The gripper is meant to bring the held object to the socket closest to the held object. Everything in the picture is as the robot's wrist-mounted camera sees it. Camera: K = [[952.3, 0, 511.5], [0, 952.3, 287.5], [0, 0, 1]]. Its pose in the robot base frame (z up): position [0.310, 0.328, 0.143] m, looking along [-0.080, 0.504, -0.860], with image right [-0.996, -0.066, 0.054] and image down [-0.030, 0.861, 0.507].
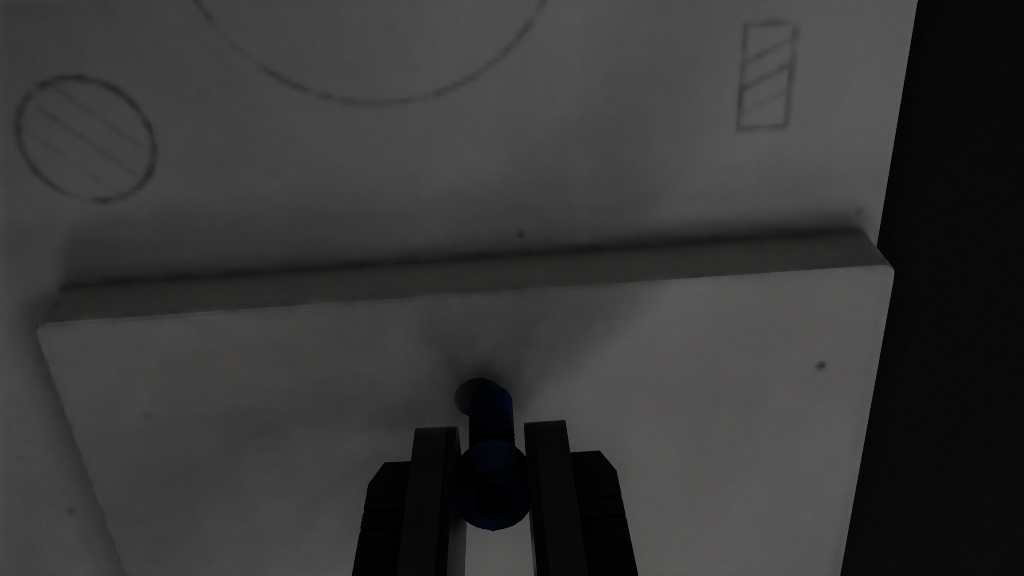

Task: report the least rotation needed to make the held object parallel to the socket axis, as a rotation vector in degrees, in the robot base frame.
[-3, -1, 0]

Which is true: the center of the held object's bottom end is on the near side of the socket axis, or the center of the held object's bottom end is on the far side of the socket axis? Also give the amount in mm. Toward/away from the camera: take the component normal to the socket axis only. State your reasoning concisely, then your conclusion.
Leading end at (490, 401), socket at (479, 398)
Gap along the axis ≈ 1.5 mm
Pushed straight in, it lands at (490, 396)
Its miss has a component of 1.5 px to the near side
Scale that way ≈ 4.32 px/mm
Offset = 1.5 / 4.32 = 0.3 mm
So: near side, 0.3 mm

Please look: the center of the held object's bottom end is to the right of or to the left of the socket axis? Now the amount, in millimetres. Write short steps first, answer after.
Leading end at (490, 401), socket at (479, 398)
Gap along the axis ≈ 1.5 mm
Pushed straight in, it lands at (490, 396)
Its miss has a component of 11.4 px right
Scale that way ≈ 5.39 px/mm
Offset = 11.4 / 5.39 = 2.1 mm
So: right, 2.1 mm

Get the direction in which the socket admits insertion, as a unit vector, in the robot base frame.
[0.00, 0.00, -1.00]

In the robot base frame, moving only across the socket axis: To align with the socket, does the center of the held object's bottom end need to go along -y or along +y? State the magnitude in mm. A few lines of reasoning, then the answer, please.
Move right ≈ -2.1 mm, along [-1.00, -0.09, 0.00]
Move to the far side ≈ 0.3 mm, along [-0.09, 1.00, 0.00]
y: -2.1 × -0.09 + 0.3 × 1.0 = 0.5 mm
So: +y, 0.5 mm

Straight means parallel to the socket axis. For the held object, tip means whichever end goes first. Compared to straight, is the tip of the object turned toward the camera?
No

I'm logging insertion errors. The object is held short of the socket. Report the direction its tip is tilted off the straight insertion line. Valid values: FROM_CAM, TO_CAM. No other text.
FROM_CAM

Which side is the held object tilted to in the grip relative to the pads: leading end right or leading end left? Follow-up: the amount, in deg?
left, 1 deg

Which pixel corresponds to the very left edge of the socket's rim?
(454, 399)

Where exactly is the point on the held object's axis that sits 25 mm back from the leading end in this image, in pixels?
(493, 489)

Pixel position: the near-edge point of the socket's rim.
(478, 378)

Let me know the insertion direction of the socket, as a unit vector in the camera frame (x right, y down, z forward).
[-0.05, -0.51, 0.86]

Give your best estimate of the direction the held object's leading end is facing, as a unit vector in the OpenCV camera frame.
[-0.04, -0.47, 0.88]

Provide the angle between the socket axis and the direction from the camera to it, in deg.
37 deg
